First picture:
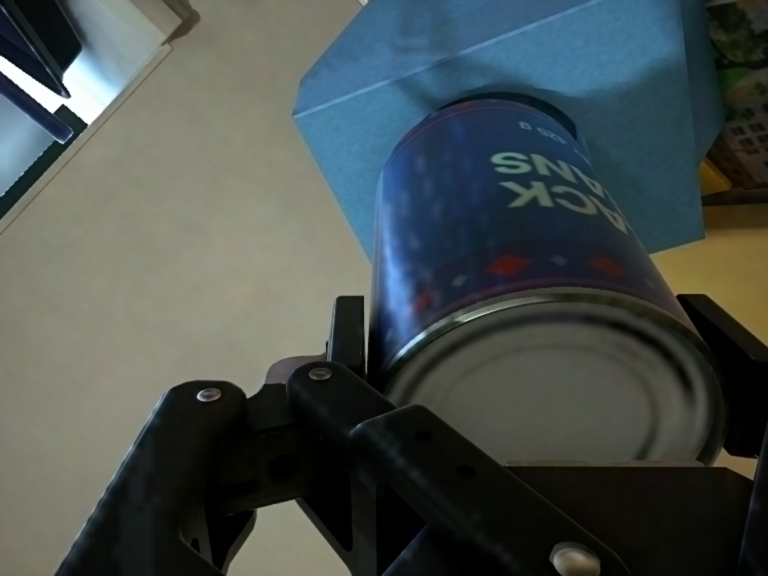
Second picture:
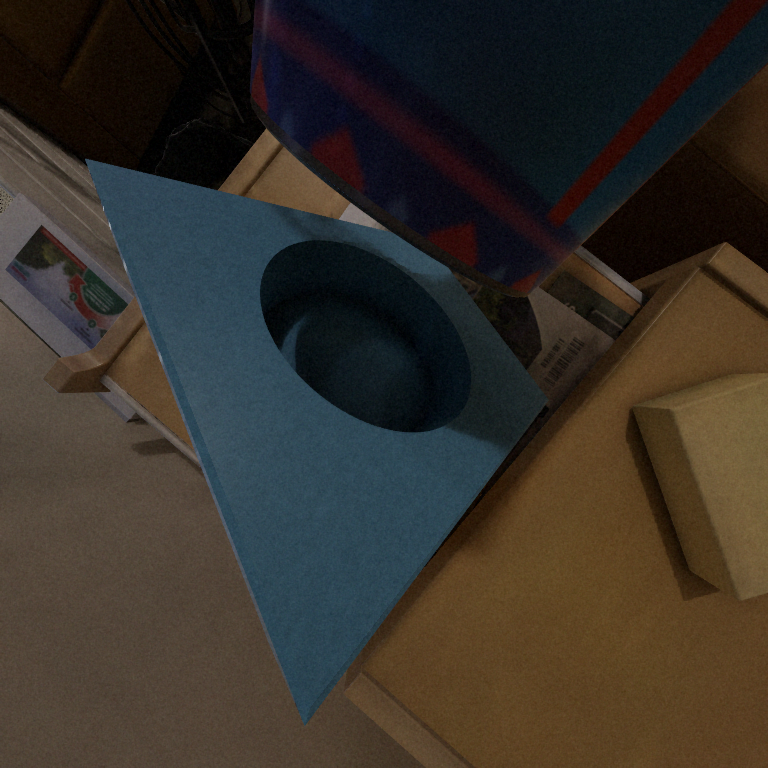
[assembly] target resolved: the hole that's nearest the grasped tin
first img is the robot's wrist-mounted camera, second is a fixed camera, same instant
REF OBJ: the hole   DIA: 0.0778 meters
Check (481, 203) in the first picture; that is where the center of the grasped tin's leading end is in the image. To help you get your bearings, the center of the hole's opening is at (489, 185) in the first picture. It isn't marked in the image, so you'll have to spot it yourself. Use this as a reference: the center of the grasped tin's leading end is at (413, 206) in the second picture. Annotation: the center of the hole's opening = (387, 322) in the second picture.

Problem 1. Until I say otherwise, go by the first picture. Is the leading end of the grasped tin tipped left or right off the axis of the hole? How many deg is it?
Left, 1.8°
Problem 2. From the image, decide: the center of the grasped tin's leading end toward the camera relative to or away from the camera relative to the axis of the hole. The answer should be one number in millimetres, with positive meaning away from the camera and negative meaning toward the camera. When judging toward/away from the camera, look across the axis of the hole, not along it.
-13.1
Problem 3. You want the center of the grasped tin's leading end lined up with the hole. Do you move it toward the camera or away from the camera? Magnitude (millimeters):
Away, 13.1 mm
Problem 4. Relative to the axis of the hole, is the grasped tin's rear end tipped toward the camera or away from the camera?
Toward
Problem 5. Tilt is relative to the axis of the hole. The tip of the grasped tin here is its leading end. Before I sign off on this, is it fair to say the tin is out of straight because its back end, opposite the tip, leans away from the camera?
No
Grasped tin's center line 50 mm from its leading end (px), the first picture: (501, 280)
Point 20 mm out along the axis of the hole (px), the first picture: (495, 215)
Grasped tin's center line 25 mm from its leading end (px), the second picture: (486, 59)
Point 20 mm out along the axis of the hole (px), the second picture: (424, 275)
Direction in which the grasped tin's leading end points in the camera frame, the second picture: [-0.46, 0.60, 0.66]
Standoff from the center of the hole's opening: 29.4 mm
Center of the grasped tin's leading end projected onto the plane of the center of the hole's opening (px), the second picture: (363, 293)
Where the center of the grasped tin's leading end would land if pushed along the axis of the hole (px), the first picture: (473, 159)
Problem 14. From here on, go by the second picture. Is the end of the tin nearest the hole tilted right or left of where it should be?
right
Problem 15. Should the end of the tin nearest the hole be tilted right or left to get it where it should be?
left
